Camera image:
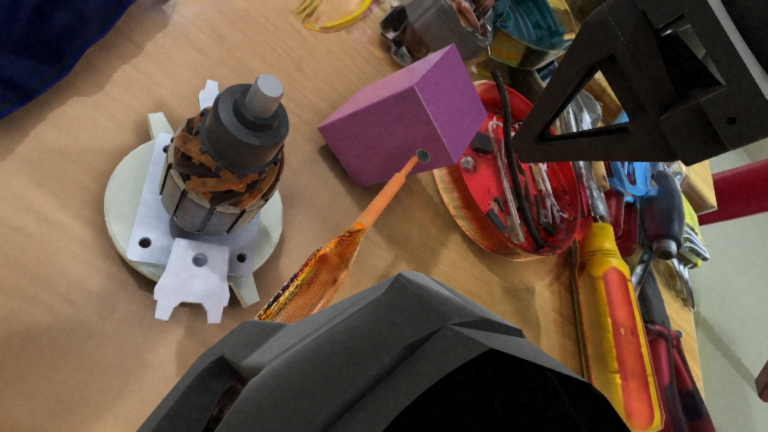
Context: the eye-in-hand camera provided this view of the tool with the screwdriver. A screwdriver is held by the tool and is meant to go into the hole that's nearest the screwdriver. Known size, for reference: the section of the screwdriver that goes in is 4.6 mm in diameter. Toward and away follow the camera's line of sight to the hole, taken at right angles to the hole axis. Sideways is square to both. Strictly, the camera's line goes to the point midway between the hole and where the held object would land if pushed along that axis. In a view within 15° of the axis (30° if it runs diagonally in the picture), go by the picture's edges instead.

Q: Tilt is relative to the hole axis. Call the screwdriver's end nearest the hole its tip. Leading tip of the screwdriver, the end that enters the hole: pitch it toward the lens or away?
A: Toward the lens
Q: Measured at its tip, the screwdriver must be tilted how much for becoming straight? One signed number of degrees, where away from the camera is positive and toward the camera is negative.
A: -3°
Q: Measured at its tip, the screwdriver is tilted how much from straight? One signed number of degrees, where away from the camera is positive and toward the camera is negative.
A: +3°
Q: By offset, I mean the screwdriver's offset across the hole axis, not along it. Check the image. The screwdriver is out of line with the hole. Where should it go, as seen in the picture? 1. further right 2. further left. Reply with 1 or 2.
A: 1
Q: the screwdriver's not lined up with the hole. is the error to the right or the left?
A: to the left
